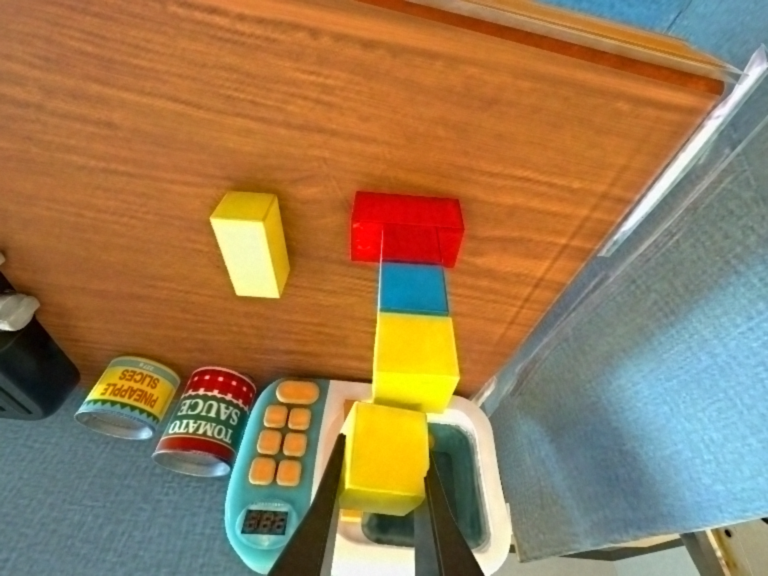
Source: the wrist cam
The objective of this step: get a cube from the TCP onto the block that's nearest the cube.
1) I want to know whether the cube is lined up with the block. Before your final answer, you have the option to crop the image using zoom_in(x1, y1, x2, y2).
zoom_in(270, 316, 530, 576)
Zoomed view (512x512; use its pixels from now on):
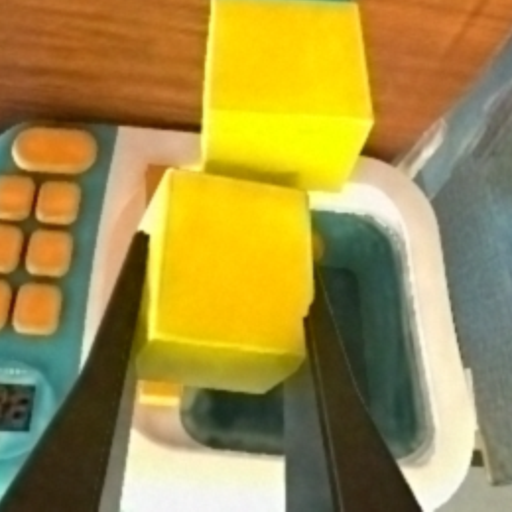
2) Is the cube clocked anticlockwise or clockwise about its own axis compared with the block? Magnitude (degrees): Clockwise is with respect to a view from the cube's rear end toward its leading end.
11.9° clockwise
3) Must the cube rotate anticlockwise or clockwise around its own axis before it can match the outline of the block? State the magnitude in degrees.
11.9° anticlockwise
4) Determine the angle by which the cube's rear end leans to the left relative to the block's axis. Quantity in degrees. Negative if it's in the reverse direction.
+0.1
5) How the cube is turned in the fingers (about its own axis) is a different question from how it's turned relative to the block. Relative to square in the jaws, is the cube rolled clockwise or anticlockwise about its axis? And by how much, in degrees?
11.6° clockwise
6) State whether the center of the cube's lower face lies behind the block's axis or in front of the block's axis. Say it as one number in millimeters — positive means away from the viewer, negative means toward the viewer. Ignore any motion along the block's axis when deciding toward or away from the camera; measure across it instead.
+16.1
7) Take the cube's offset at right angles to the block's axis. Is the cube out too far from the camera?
Yes
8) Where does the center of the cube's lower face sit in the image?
(220, 207)
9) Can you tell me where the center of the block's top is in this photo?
(280, 156)
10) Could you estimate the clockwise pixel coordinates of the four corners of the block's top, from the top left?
(204, 110), (376, 122), (344, 195), (197, 185)
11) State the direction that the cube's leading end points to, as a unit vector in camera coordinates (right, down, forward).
[0.04, -0.71, 0.70]
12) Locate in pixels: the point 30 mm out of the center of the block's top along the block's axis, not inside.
(283, 326)
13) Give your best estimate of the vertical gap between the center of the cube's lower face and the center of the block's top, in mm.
3.3
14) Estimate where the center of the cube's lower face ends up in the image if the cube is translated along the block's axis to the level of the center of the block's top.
(220, 192)
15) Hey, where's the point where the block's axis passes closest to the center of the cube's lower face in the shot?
(280, 172)
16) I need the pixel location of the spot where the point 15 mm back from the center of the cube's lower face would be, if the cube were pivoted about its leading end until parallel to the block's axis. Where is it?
(216, 284)
